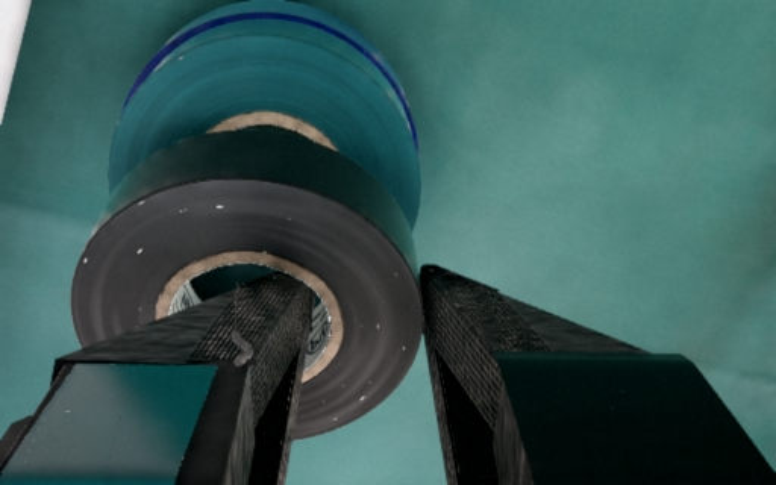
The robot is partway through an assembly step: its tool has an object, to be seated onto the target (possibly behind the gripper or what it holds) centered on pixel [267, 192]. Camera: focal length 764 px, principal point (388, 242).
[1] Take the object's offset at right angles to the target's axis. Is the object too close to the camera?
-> No.

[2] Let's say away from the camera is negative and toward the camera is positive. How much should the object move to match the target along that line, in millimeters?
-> +14.2 mm

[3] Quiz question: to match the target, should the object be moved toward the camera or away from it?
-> Toward it

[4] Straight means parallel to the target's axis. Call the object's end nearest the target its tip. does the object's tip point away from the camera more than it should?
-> no

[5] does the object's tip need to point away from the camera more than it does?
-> yes

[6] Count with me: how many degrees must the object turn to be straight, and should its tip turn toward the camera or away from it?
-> 9 degrees, away from the camera.
